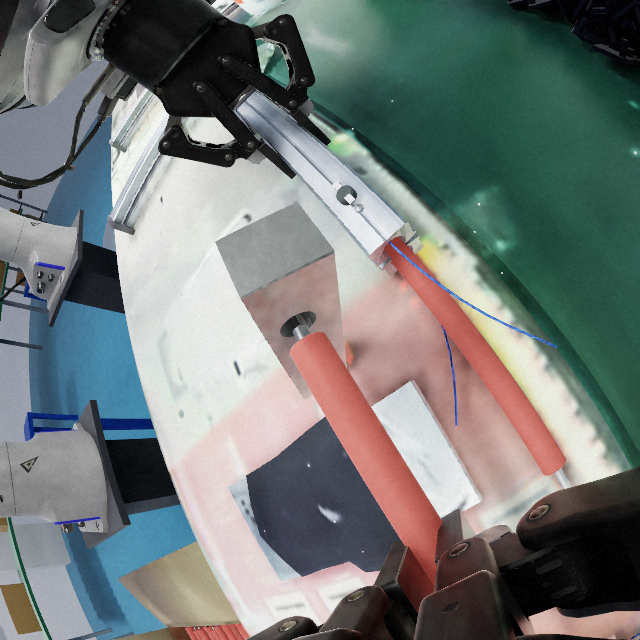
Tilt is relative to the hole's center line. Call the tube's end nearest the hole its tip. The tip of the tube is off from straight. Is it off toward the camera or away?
toward
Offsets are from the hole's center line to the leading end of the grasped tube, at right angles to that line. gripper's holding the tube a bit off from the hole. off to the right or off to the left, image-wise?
to the left
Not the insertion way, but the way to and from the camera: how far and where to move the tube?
4.4 mm farther from the camera
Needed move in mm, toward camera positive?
-4.4 mm
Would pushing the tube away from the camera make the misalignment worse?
No
